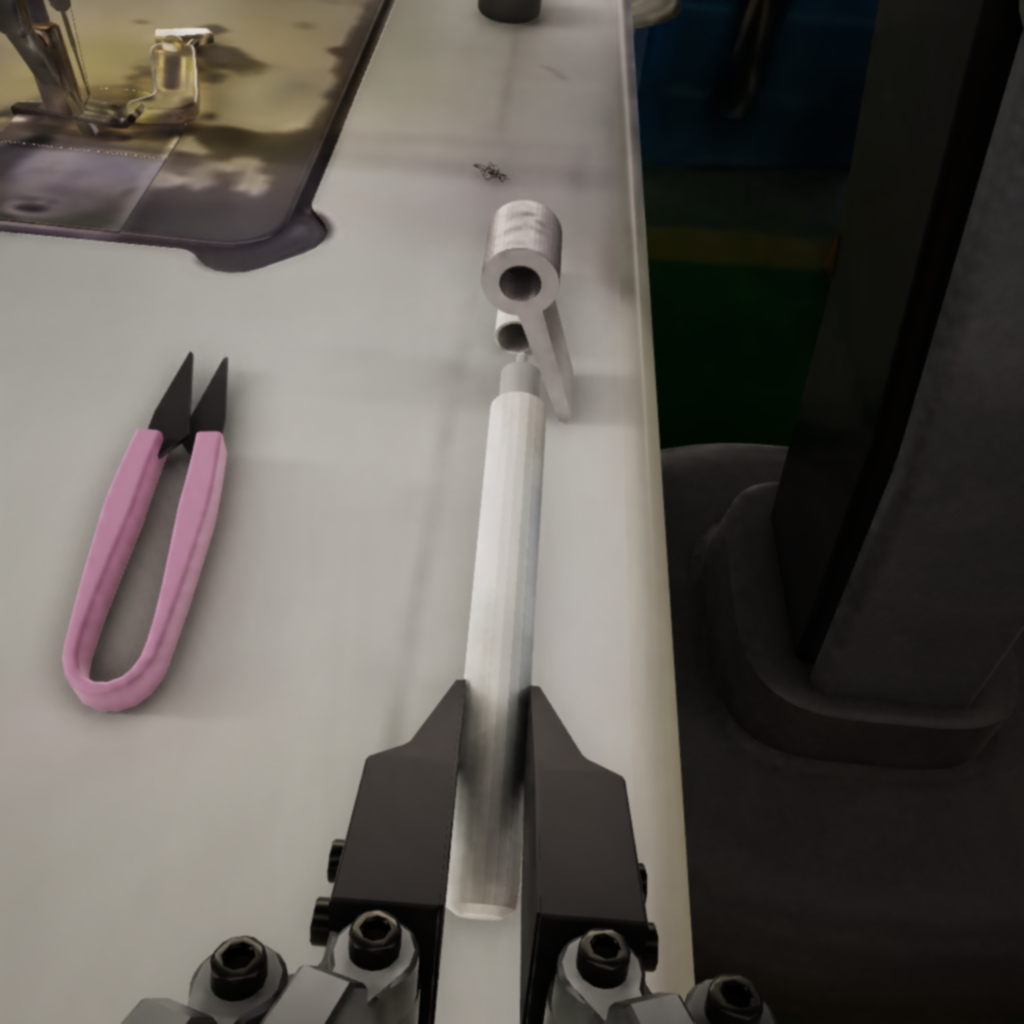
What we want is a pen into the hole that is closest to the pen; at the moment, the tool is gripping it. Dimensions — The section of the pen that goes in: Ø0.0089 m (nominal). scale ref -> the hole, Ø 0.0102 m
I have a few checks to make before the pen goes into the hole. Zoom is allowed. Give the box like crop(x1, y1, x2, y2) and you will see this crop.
crop(390, 190, 670, 470)
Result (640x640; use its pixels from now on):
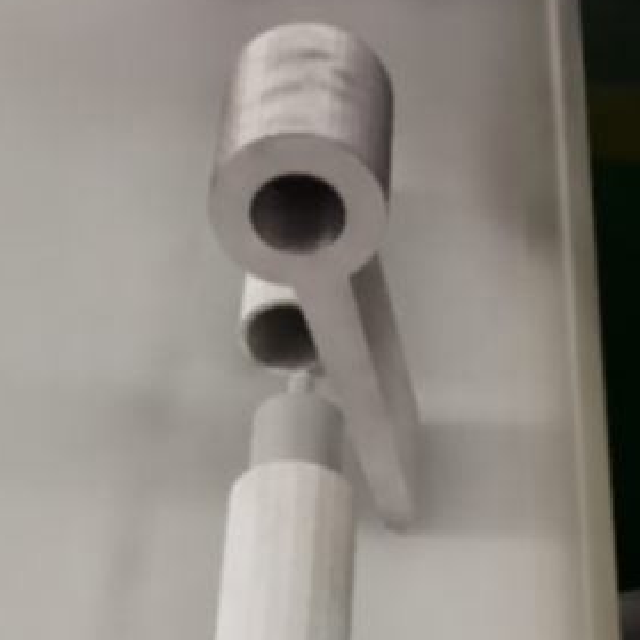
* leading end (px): (303, 374)
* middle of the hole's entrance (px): (297, 214)
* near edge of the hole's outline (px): (301, 173)
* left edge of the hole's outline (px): (249, 210)
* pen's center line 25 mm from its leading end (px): (287, 578)
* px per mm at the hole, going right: 9.4
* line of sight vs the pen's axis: 48 deg
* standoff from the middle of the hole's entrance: 23.6 mm
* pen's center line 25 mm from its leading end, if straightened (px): (288, 551)
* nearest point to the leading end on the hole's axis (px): (284, 356)
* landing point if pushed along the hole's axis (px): (315, 232)
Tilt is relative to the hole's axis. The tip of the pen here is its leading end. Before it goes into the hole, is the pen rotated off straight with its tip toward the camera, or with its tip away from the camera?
It's rotated with its tip toward the camera.
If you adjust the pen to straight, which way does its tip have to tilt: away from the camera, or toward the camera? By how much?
Away from the camera, 9 degrees
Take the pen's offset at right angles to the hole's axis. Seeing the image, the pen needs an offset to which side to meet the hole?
The left
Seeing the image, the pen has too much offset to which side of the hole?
The right
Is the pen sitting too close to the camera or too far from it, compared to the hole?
Too far
